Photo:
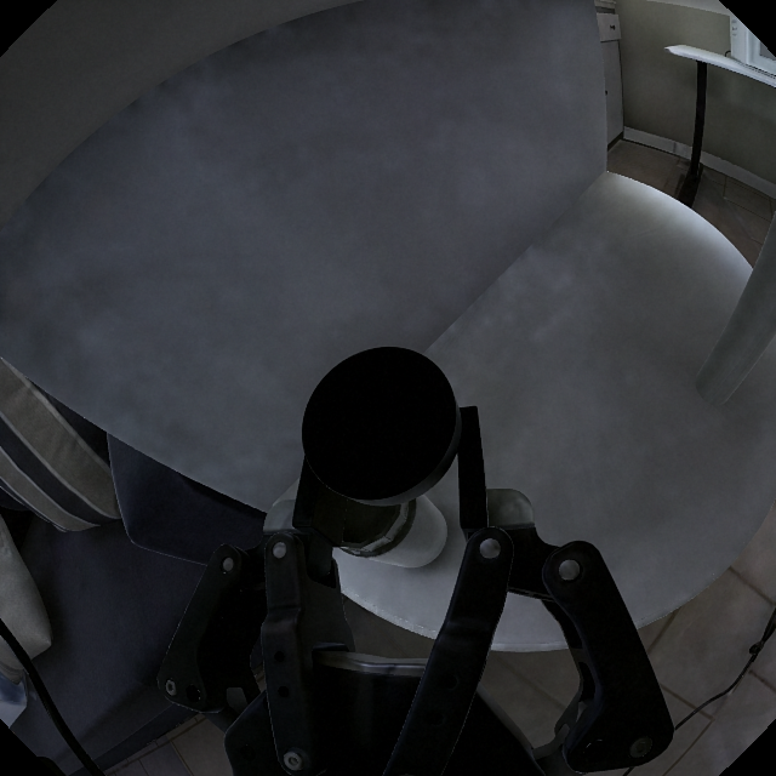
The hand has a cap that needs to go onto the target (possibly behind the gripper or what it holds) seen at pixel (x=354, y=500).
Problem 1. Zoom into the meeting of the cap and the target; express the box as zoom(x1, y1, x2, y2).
zoom(220, 240, 630, 650)
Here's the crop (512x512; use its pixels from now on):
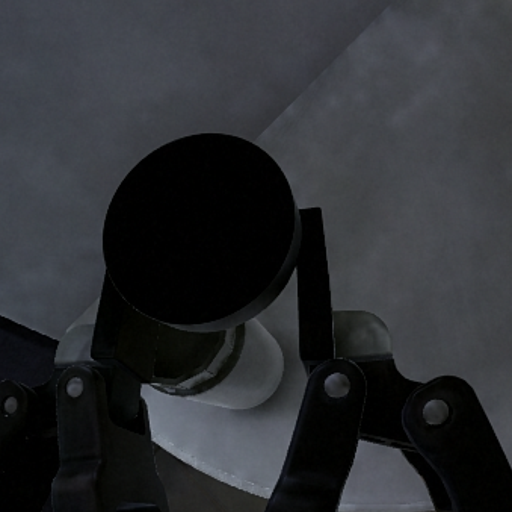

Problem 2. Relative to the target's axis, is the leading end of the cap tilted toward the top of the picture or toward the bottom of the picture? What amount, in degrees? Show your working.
Leading end at [207, 238]
10 mm back along its center line: [193, 222]
If it were straight, that would be at [193, 219]
The difference has a component of 3.3 px toward the bottom of the picture
At about 4.0 px/mm, that's 3.3 / 4.0 = 0.8 mm
Its tail end leans asin(0.8 / 10) = 5° that way, so its leading end points toward the top of the picture
=> Up, 5°

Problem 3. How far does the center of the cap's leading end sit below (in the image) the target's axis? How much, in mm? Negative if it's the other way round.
-10.7
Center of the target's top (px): [168, 324]
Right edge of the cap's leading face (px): [302, 223]
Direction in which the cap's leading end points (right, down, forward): [0.31, 0.45, 0.84]
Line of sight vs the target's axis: 28°
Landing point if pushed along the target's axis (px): [243, 284]
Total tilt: 5°
